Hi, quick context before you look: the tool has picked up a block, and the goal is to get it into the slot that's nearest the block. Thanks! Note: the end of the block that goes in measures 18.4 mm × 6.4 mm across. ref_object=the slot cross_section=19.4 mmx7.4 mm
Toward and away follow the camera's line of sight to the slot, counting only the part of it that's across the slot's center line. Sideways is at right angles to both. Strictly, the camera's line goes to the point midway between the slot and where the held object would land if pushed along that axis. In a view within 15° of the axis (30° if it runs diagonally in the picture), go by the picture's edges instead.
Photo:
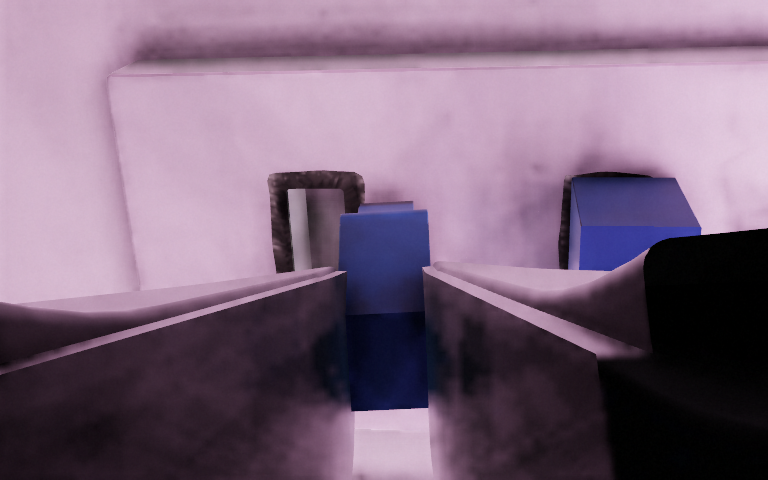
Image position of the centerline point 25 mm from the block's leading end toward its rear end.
[388, 355]
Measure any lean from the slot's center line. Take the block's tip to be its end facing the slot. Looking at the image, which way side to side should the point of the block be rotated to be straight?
Right
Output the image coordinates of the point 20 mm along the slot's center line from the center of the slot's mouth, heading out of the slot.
[283, 335]
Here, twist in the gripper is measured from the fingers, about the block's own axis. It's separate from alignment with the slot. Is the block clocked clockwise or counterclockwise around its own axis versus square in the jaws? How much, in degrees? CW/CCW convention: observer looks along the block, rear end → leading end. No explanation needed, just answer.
Counterclockwise, 1°
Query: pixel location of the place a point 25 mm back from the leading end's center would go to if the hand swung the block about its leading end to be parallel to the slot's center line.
[358, 383]
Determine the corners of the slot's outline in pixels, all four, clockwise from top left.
[285, 188], [344, 188], [353, 329], [298, 327]
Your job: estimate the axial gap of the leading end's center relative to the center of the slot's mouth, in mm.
4.2 mm
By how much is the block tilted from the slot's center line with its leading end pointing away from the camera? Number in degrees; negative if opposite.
9
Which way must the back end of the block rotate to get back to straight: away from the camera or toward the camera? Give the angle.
Away from the camera, 9°
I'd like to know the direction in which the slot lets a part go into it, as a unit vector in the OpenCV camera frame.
[0.13, -0.38, 0.92]
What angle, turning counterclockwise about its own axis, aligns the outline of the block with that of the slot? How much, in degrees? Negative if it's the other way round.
-1
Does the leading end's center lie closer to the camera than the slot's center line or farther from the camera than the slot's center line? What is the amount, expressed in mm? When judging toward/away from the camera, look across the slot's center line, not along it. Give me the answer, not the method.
Closer, 3.6 mm
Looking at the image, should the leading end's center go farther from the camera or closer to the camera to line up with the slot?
Farther
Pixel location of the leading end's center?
[390, 276]
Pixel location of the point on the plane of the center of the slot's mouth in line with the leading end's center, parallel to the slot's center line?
[394, 262]
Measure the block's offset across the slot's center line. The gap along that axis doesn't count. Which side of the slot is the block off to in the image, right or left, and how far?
Right, 8.8 mm
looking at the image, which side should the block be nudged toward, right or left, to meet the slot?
left
